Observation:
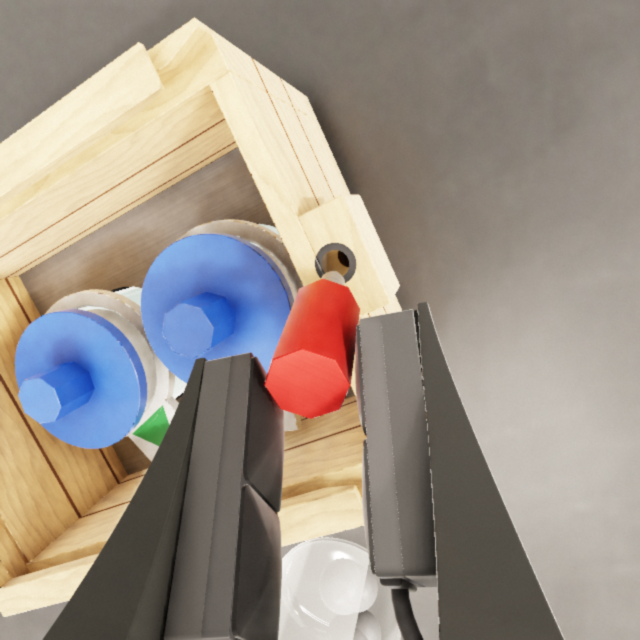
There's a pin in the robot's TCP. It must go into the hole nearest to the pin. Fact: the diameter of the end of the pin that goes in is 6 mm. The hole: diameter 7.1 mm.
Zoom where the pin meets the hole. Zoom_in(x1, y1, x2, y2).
zoom_in(270, 230, 390, 350)
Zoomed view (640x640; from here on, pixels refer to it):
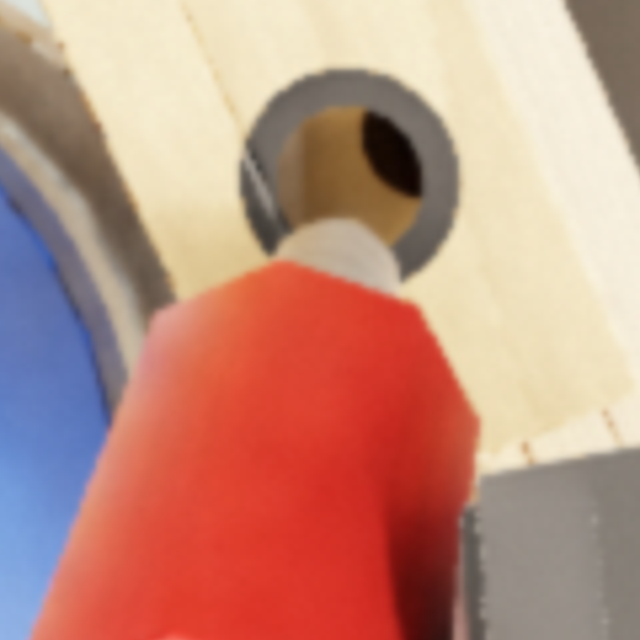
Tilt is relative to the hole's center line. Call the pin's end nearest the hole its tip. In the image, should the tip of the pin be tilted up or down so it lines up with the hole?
down
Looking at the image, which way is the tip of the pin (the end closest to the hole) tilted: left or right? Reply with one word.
left
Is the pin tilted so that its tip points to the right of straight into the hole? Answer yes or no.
no
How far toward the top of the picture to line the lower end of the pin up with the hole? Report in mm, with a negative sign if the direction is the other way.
2.6
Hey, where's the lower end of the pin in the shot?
(343, 244)
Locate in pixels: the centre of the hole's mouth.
(348, 182)
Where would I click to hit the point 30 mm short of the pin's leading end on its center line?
(260, 572)
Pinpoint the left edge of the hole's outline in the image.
(275, 179)
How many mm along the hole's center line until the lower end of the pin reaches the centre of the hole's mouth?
Can't tell exactly when looking along the axis: probably 0 to 12 mm. A side view would help.
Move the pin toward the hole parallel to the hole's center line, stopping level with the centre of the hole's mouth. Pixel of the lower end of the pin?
(355, 236)
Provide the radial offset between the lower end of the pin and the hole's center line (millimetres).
2.6 mm
